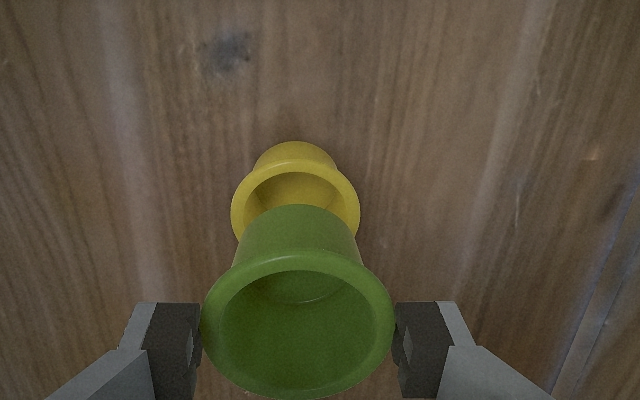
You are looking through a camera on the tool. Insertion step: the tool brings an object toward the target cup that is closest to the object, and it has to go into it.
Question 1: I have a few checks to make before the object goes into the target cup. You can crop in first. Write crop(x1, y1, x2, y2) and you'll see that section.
crop(90, 20, 470, 400)
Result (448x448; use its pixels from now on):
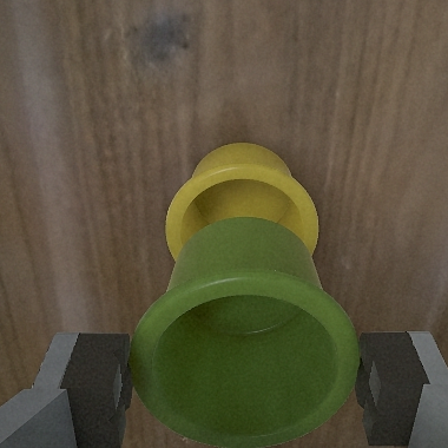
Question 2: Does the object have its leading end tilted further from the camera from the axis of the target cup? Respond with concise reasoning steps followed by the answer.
Leading end at (244, 277)
30 mm back along its center line: (245, 352)
If it were straight, that would be at (246, 354)
The difference has a component of 2.6 px nearer to the camera
At about 3.24 px/mm, that's 2.6 / 3.24 = 0.8 mm
Its tail end leans asin(0.8 / 30) = 2° that way, so its leading end points further from the camera
Final answer: Yes
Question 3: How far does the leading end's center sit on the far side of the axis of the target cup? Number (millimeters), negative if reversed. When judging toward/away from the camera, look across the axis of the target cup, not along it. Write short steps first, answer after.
Leading end at (244, 277), target cup at (242, 235)
Gap along the axis ≈ 43.6 mm
Pushed straight in, it lands at (243, 203)
Its miss has a component of 32.1 px nearer to the camera
Scale that way ≈ 2.45 px/mm
Offset = 32.1 / 2.45 = 13.1 mm
Final answer: -13.1
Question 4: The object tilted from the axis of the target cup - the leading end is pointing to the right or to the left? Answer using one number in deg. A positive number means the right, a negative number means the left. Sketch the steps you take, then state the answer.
Leading end at (244, 277)
30 mm back along its center line: (245, 352)
If it were straight, that would be at (246, 354)
The difference has a component of 0.5 px to the left
At about 4.35 px/mm, that's 0.5 / 4.35 = 0.1 mm
Its tail end leans asin(0.1 / 30) = 0° that way
Final answer: 0
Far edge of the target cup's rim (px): (243, 285)
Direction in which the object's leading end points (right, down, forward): [-0.05, -0.47, 0.88]
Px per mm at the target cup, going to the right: 2.8
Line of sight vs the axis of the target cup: 32°
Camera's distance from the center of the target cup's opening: 19.8 cm
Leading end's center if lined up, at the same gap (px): (243, 314)
